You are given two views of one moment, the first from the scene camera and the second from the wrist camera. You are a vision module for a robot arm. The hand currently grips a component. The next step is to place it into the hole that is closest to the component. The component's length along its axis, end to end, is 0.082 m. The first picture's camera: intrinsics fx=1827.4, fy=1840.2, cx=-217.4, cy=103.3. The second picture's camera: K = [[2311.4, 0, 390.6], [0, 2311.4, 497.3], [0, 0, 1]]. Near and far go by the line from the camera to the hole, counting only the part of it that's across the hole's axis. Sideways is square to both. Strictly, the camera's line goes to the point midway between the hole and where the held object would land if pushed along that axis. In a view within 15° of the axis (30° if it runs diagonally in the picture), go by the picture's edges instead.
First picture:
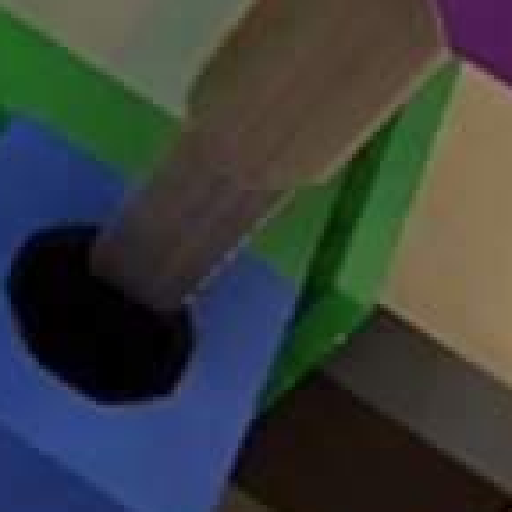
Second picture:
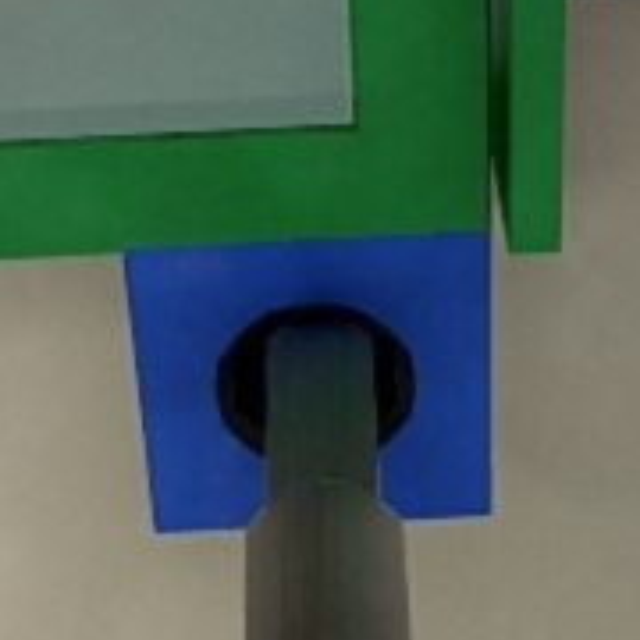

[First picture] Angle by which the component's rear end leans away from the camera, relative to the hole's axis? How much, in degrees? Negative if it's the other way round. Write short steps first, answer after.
Leading end at (135, 264)
30 mm back along its center line: (322, 52)
If it were straight, that would be at (335, 34)
The difference has a component of 22.1 px towards the camera
At about 9.84 px/mm, that's 22.1 / 9.84 = 2.2 mm
Its rear end leans asin(2.2 / 30) = 4° that way, so its leading end points away from the camera
=> -4

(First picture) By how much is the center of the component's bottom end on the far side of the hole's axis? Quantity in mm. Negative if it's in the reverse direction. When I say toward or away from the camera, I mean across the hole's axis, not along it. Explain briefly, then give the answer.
The first picture: leading end at (135, 264), hole at (100, 311)
The second picture: leading end at (320, 354), hole at (315, 388)
Let g be the gap along the axis, d the offset away from the first picture's camera, and s the offset to the right in the first picture
s ≈ -0.3 mm
In the first picture it looks 4.6 mm out along the axis: 0.65 g + 0.76 d = 4.6
In the second picture it looks -2.6 mm out along the axis: 0.57 g - 0.81 d + 0.14 s = -2.6
Solving: g = 1.9 mm, d = 4.5 mm
=> +4.5
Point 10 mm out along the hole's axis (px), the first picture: (158, 245)
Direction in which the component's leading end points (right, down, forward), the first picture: [-0.25, 0.53, 0.81]
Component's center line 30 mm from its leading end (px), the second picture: (327, 627)
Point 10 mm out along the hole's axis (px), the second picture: (318, 463)
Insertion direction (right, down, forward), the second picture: [-0.05, -0.61, 0.79]
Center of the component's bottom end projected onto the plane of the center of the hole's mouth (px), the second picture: (319, 341)
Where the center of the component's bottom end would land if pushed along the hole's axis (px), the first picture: (125, 276)
